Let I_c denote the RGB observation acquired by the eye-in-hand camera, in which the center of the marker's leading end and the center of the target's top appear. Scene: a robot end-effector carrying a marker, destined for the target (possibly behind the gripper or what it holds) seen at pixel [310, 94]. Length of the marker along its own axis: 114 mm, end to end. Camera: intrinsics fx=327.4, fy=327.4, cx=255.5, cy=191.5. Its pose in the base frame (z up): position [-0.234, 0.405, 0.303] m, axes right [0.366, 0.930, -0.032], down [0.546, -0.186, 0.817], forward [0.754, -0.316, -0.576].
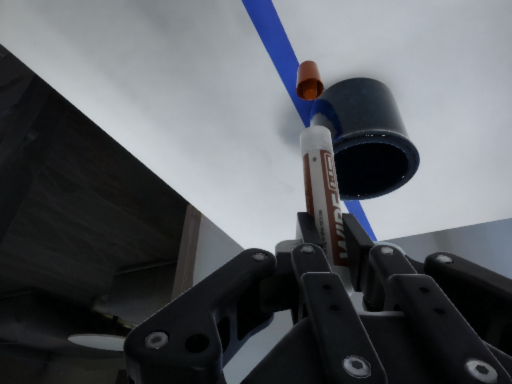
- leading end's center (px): [314, 135]
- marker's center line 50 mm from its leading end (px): [323, 211]
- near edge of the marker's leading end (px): [313, 125]
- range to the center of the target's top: 23.3 cm
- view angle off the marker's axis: 50°
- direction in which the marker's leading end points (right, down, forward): [0.00, -0.86, 0.51]
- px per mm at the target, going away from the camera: 1.2
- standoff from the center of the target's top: 0.0430 m
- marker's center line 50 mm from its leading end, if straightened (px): [322, 207]
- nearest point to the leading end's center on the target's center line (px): [314, 141]
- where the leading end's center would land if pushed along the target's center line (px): [310, 89]
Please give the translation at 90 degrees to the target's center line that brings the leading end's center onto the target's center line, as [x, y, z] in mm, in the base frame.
[4.7, -1.1, 0.0]
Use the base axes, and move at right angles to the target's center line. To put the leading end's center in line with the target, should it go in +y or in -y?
-y
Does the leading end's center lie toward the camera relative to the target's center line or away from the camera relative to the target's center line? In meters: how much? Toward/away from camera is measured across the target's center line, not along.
toward, 0.0048 m
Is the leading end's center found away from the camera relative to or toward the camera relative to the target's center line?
toward
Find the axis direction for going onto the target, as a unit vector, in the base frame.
[0.00, 0.00, -1.00]
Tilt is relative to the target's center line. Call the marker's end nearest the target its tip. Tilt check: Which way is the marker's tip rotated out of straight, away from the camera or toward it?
The tip is rotated 5° toward the camera.
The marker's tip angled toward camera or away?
toward
